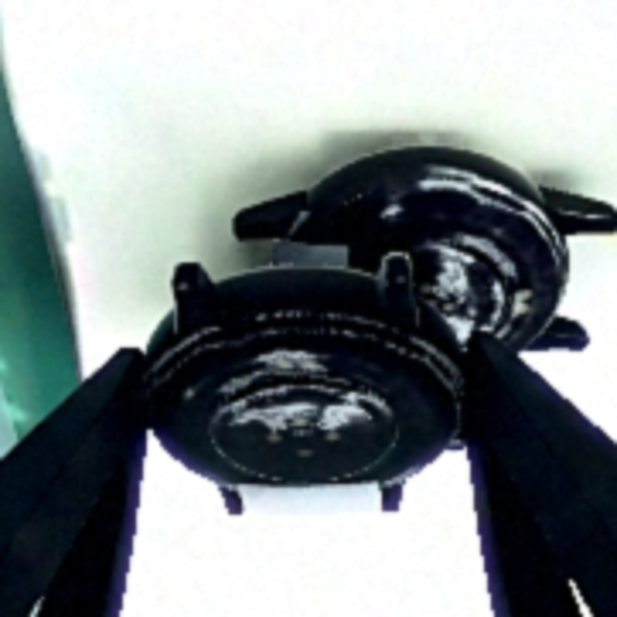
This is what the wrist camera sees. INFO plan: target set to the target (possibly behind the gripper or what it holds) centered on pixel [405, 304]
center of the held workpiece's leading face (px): (304, 360)
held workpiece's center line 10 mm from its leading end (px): (303, 423)
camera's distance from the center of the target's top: 11.8 cm
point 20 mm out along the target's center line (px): (423, 420)
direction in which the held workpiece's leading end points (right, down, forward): [0.01, -0.63, 0.77]
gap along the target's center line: 6.3 mm
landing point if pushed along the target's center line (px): (303, 327)
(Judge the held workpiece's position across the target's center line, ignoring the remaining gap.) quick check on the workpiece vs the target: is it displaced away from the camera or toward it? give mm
away from the camera, 3.4 mm
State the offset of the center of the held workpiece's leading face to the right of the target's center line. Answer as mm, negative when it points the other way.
-15.2
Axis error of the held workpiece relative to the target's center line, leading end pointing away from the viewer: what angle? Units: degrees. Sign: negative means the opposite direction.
-5
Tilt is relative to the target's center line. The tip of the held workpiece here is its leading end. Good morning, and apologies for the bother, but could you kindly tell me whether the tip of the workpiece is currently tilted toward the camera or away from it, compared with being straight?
Toward
